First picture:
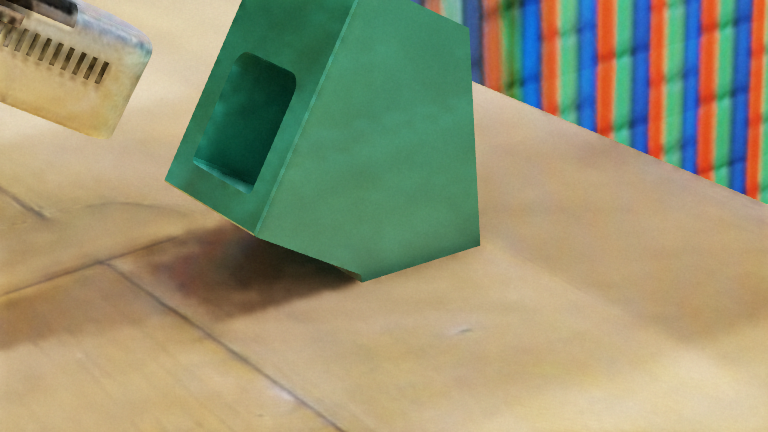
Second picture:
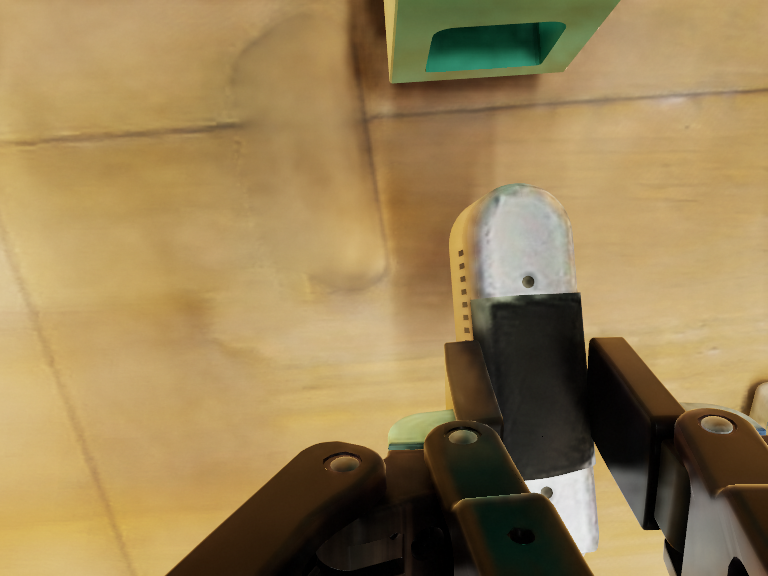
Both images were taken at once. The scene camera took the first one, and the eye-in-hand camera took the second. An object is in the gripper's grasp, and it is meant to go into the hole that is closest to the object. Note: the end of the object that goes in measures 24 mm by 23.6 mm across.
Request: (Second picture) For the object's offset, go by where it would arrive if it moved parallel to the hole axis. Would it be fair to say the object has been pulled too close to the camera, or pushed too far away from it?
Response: pushed

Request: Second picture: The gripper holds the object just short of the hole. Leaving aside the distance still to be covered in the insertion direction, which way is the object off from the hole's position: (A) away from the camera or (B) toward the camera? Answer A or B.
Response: A
